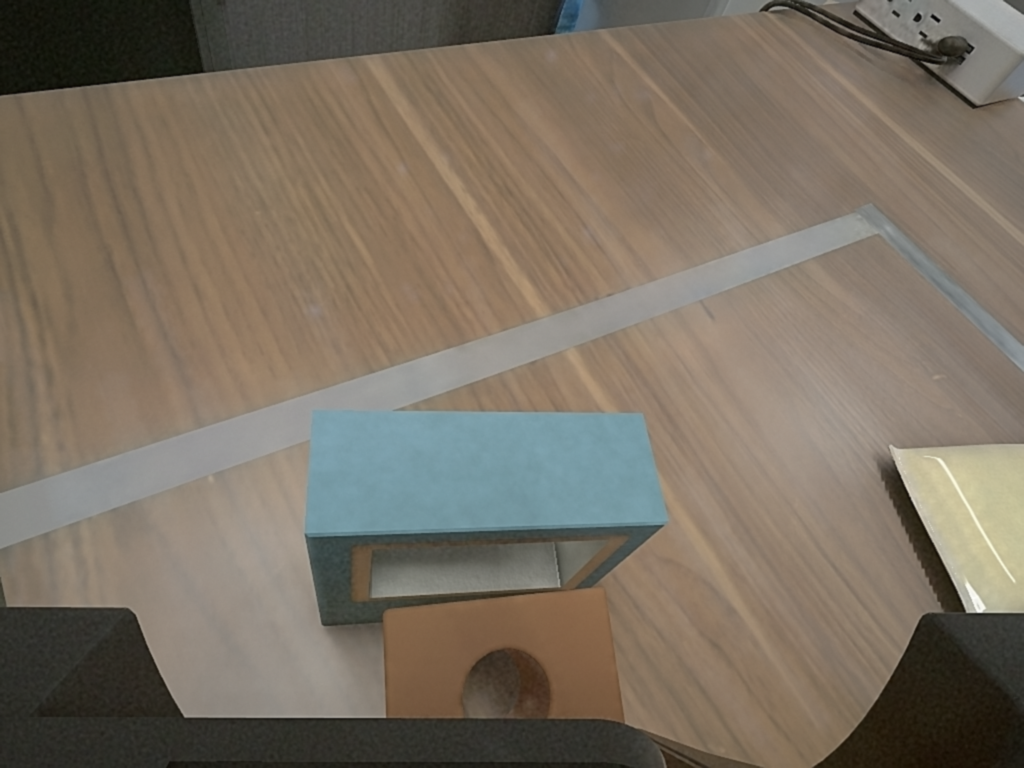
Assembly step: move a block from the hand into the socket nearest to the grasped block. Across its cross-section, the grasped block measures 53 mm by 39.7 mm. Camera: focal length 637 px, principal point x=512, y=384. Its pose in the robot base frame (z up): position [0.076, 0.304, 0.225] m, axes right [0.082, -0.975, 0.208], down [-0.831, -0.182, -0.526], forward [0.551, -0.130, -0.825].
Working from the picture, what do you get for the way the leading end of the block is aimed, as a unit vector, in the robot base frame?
[0.96, 0.23, 0.19]
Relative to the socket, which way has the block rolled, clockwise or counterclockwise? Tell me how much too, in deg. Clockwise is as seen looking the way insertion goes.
3 degrees counterclockwise
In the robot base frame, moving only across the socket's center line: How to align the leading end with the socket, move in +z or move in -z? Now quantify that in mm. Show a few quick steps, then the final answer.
Move right ≈ -0.9 mm, along [0.19, -0.96, 0.19]
Move away from the camera ≈ -0.6 mm, along [0.04, -0.19, -0.98]
z: -0.9 × 0.19 + -0.6 × -0.98 = 0.4 mm
Answer: 0.4 mm +z
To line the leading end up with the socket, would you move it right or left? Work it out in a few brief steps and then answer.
Leading end at x=487, y=600, socket at x=481, y=570
Gap along the axis ≈ 7.7 mm
Pushed straight in, it lands at x=484, y=571
Its miss has a component of 3.4 px right
Scale that way ≈ 3.74 px/mm
Offset = 3.4 / 3.74 = 0.9 mm
Answer: left
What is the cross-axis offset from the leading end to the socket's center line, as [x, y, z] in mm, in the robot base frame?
[-0.2, 1.0, 0.4]
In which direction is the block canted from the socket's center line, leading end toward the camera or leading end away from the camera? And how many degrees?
11 degrees toward
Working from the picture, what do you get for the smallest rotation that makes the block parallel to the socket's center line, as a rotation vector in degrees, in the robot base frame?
[-2, 11, -2]
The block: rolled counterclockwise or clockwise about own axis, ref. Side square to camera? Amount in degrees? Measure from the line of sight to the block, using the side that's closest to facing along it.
8 degrees clockwise
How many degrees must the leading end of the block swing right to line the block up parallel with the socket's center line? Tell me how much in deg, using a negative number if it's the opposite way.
0
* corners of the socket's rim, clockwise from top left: x=372, y=549, x=610, y=539, x=562, y=587, x=368, y=598
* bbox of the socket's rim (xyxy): [368, 539, 610, 598]
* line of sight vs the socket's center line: 75 degrees
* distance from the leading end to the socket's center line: 1.1 mm
